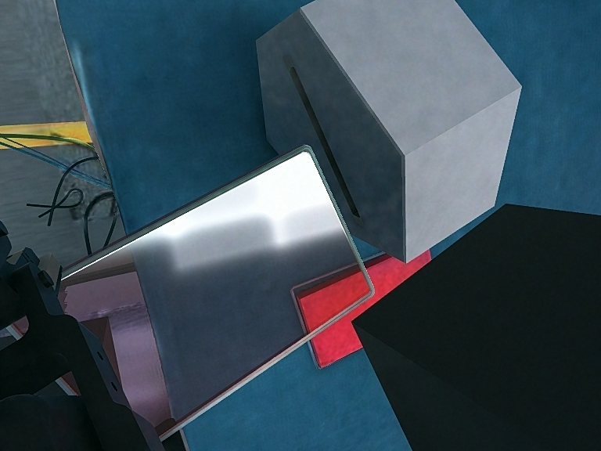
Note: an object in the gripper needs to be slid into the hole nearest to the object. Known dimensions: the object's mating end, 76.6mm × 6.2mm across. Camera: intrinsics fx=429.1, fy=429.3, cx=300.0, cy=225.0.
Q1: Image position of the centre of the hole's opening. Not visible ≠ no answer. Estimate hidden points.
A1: (326, 147)
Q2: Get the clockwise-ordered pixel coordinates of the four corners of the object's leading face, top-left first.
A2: (305, 142), (310, 143), (377, 291), (371, 286)
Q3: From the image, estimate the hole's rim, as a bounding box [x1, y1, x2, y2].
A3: [287, 66, 360, 218]
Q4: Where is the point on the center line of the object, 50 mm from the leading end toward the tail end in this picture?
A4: (241, 283)
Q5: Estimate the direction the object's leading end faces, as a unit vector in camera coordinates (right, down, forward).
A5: [0.84, -0.50, 0.19]
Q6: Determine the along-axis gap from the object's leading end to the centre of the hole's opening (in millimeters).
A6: 17.0 mm
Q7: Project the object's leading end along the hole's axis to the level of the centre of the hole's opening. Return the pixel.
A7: (375, 201)
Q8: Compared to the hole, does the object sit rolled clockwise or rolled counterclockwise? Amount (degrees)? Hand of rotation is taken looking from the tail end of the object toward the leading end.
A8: 0°
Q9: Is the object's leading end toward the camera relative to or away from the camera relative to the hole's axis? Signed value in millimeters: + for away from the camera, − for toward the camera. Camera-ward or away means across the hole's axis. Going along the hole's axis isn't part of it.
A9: -20.7
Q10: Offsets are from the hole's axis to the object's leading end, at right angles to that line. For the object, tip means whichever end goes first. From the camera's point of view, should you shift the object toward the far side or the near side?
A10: The far side
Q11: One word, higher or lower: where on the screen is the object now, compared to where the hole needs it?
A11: lower
